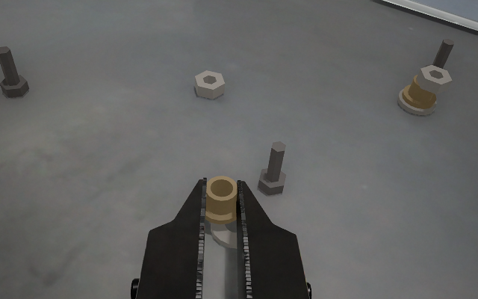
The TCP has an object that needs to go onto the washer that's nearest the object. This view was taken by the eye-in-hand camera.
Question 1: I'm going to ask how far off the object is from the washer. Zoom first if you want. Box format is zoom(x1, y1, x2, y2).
zoom(130, 139, 290, 299)
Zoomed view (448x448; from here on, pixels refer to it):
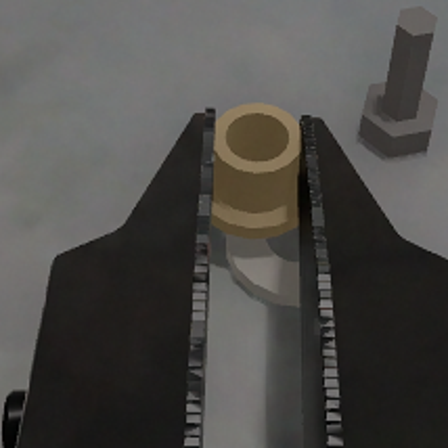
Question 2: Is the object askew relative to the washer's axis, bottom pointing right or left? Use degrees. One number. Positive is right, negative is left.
1.0
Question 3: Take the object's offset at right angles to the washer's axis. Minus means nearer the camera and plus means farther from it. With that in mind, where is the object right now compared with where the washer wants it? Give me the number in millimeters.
+3.5 mm
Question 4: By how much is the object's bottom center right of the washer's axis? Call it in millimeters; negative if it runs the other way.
-5.3
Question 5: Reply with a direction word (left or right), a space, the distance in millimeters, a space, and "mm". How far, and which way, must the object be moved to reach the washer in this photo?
right 5.3 mm
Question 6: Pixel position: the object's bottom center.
(254, 189)
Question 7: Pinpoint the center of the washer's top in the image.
(296, 236)
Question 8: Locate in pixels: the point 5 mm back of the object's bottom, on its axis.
(256, 160)
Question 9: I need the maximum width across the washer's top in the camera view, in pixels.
140 px
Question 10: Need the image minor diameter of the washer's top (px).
115 px
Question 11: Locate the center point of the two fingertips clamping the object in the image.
(256, 121)
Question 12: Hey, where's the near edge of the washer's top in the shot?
(291, 297)
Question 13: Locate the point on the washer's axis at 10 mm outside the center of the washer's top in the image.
(303, 182)
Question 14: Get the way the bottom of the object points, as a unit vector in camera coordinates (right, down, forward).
[-0.06, 0.71, 0.70]
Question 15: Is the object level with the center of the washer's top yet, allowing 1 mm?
No
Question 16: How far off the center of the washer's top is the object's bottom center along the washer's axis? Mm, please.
3.5 mm
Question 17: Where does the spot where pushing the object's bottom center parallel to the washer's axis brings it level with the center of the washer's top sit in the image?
(253, 207)
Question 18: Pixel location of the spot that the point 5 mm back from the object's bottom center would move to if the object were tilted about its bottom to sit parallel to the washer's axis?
(256, 161)
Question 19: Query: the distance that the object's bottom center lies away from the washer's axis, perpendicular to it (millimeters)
6.3 mm
